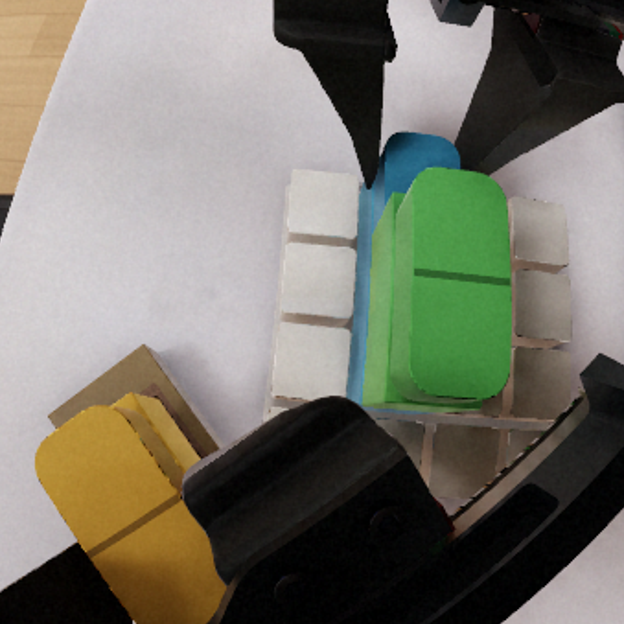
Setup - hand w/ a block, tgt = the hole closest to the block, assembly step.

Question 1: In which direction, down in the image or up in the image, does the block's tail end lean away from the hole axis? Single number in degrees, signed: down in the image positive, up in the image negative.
0
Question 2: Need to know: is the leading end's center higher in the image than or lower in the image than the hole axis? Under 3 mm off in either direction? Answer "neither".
neither
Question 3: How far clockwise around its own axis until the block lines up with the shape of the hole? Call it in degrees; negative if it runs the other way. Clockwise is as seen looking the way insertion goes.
-1
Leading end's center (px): [174, 496]
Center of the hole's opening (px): [172, 487]
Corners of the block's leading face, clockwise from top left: [89, 446], [157, 397], [262, 545], [190, 591]
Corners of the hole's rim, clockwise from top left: [91, 441], [156, 394], [256, 531], [187, 576]
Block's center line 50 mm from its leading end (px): [139, 522]
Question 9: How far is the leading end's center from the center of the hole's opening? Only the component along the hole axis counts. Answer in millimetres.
Hard to tell when looking along the axis: about 8 to 29 mm. A look from the side would help.
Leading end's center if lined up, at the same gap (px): [162, 493]
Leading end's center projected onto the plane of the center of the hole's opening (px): [183, 489]
